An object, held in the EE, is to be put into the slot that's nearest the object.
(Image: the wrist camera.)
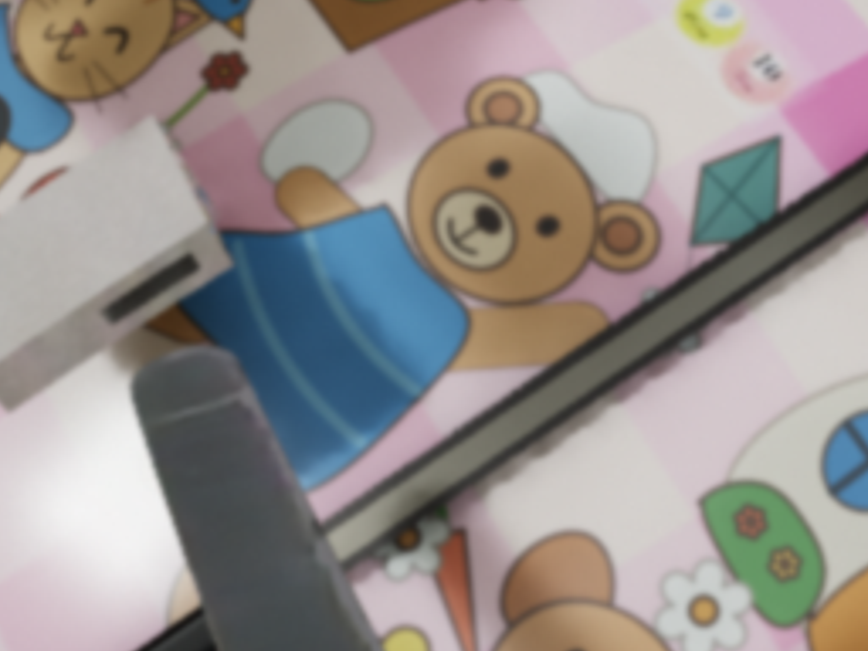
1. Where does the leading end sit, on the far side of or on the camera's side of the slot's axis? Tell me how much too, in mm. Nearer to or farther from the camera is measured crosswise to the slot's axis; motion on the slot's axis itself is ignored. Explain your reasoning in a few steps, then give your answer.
Leading end at (177, 357), slot at (150, 289)
Gap along the axis ≈ 19.0 mm
Pushed straight in, it lands at (154, 300)
Its miss has a component of 12.0 px away from the camera
Scale that way ≈ 4.55 px/mm
Offset = 12.0 / 4.55 = 2.6 mm
=> Far side, 2.6 mm
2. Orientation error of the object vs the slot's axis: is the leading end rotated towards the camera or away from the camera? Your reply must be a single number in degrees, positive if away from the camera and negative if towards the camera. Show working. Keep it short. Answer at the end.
If it were straight, the object would be seen about 37° from end-on
It's seen about 36° from end-on
Its rear end leans 37 - 36 = 1° towards the camera, so its leading end points away from the camera
=> +1
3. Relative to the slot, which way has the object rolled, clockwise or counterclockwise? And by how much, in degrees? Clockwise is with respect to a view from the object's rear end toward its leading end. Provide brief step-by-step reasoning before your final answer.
Across its leading end, its midline runs from (143, 368) to (210, 347)
Matched to the slot, that would run from (148, 376) to (206, 338)
So it's rolled about 20° clockwise
=> Clockwise, 20°
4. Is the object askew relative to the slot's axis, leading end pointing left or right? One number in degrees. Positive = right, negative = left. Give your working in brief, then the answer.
Leading end at (177, 357)
50 mm back along its center line: (260, 558)
If it were straight, that would be at (262, 560)
The difference has a component of 1.2 px left
At about 7.24 px/mm, that's 1.2 / 7.24 = 0.2 mm
Its rear end leans asin(0.2 / 50) = 0° that way
=> 0
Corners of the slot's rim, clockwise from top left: (98, 311), (190, 251), (201, 267), (111, 326)
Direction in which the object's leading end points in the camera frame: [-0.44, -0.62, 0.65]
